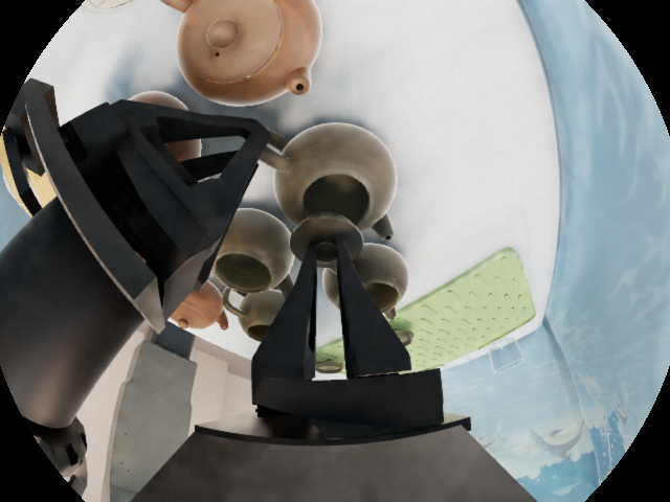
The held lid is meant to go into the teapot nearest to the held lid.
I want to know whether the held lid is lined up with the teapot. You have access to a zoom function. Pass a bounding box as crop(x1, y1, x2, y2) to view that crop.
crop(230, 130, 400, 300)
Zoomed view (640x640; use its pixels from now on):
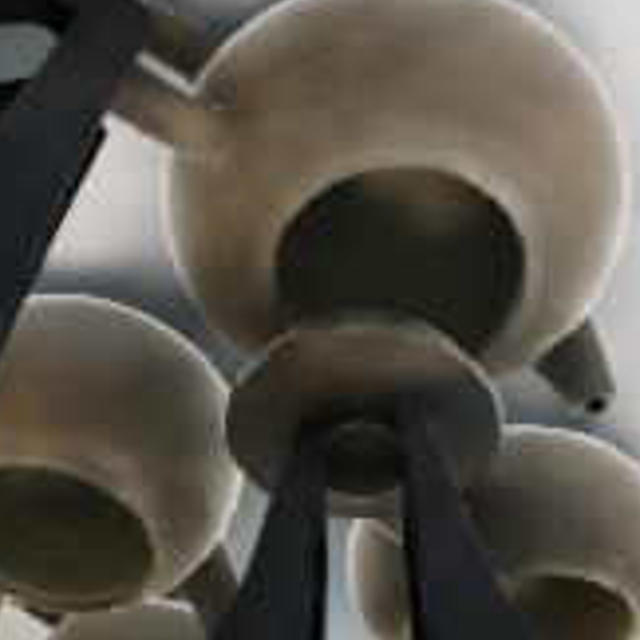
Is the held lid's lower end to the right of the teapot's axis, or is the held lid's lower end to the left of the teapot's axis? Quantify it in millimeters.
Left, 6.2 mm
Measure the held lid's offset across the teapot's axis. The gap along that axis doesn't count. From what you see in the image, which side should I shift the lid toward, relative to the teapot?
The right
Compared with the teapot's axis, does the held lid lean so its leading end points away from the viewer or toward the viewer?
Toward
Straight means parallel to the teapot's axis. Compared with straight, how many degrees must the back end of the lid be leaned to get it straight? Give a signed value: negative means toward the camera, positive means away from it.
-5.0°
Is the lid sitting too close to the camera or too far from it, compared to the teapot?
Too far
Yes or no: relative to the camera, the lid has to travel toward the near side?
Yes
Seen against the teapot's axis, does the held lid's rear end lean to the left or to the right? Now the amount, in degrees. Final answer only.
0.0 degrees
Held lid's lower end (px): [362, 389]
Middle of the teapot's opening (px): [398, 279]
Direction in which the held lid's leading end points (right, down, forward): [-0.03, -0.76, 0.65]
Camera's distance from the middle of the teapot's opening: 14.3 cm
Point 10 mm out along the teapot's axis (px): [400, 317]
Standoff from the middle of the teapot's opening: 3.1 mm
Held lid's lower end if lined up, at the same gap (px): [399, 290]
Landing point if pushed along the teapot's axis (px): [362, 377]
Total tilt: 5.0 degrees
